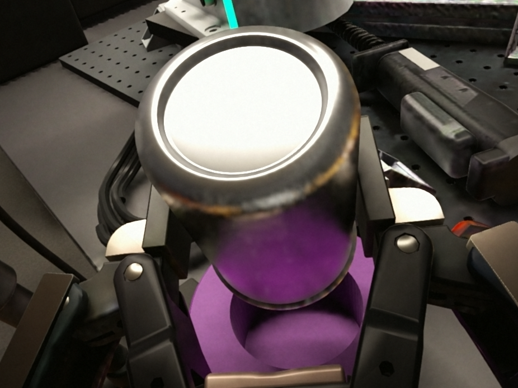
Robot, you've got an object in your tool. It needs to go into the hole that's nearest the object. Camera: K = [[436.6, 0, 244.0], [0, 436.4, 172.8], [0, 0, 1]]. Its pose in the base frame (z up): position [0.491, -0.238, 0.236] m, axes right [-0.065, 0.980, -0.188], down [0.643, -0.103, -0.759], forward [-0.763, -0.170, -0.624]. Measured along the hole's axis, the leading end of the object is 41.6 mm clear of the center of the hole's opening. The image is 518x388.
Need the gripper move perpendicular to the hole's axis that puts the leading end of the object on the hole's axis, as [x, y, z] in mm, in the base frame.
[4.0, 0.7, 0.0]
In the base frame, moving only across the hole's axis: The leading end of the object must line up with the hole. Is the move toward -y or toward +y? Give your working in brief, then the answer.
Move to the right ≈ 0.1 mm, along [-0.15, 0.99, 0.00]
Move further from the camera ≈ -4.0 mm, along [-0.99, -0.15, 0.00]
y: 0.1 × 0.99 + -4.0 × -0.15 = 0.7 mm
Final answer: +y
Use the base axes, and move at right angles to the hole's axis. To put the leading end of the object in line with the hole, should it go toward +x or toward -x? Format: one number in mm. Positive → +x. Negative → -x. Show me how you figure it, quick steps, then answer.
Move to the right ≈ 0.1 mm, along [-0.15, 0.99, 0.00]
Move further from the camera ≈ -4.0 mm, along [-0.99, -0.15, 0.00]
x: 0.1 × -0.15 + -4.0 × -0.99 = 3.9 mm
Final answer: 3.9
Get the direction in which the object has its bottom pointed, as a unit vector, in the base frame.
[-0.36, -0.02, -0.93]
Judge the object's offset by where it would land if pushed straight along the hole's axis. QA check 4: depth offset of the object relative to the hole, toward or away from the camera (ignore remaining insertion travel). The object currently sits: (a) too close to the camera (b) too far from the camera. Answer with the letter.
b
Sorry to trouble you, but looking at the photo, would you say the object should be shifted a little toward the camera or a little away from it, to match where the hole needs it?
toward
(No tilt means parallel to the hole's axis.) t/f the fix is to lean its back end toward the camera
false
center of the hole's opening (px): [294, 303]
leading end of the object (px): [280, 233]
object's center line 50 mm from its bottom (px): [261, 172]
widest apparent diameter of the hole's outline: 134 px
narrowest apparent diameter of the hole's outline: 117 px
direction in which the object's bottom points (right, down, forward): [0.18, 0.47, 0.86]
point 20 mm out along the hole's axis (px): [289, 276]
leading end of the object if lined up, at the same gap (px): [282, 241]
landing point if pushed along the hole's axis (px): [292, 296]
